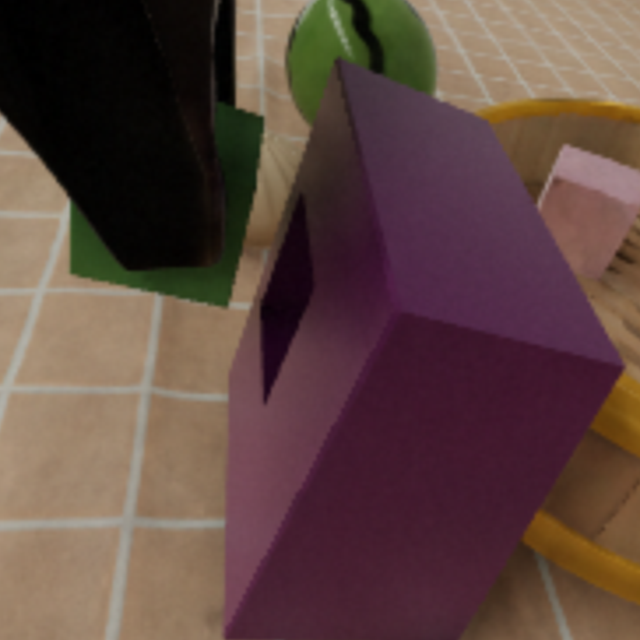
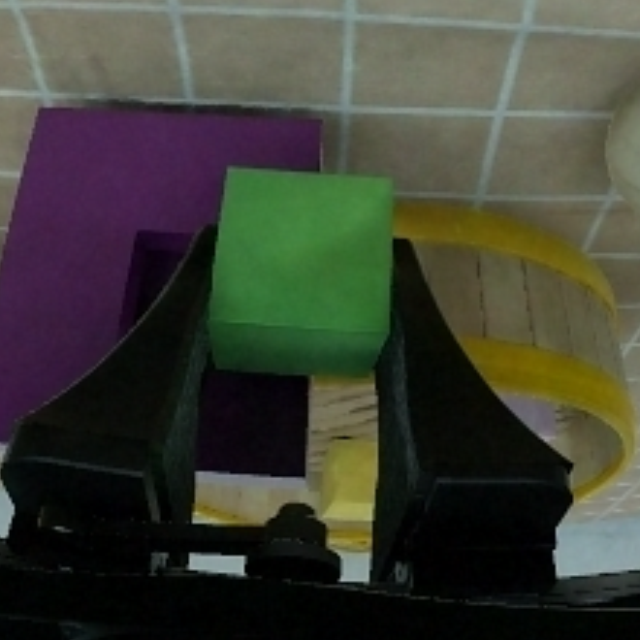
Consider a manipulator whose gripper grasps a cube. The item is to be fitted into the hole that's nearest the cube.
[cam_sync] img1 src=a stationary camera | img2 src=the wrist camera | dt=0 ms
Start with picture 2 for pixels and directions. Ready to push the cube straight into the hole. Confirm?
Not yet. Swing the cube's back end 5 degrees to the left, pivoting on its leading end. Shift the cube 23.1 mm to the left and 11.4 mm further from the camera. Then push it straight in.
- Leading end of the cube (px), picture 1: (247, 212)
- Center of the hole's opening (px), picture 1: (283, 297)
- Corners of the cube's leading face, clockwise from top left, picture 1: (266, 114), (257, 185), (228, 312), (239, 232)
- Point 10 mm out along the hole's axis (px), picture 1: (236, 286)
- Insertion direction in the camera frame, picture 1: [0.89, 0.16, 0.43]
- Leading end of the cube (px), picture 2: (298, 306)
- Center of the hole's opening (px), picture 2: (195, 300)
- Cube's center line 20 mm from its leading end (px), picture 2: (302, 273)
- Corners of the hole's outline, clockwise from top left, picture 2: (133, 229), (275, 238), (265, 375), (112, 362)
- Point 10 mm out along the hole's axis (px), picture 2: (189, 286)
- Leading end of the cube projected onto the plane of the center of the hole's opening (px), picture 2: (299, 317)
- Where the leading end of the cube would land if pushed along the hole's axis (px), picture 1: (282, 222)

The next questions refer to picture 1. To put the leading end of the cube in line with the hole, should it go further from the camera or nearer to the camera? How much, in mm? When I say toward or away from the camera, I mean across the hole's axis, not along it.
19.8 mm nearer

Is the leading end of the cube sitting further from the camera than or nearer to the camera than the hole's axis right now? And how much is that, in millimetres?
19.8 mm further

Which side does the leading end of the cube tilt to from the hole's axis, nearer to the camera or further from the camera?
Nearer

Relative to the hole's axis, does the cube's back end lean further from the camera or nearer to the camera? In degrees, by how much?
5 degrees further
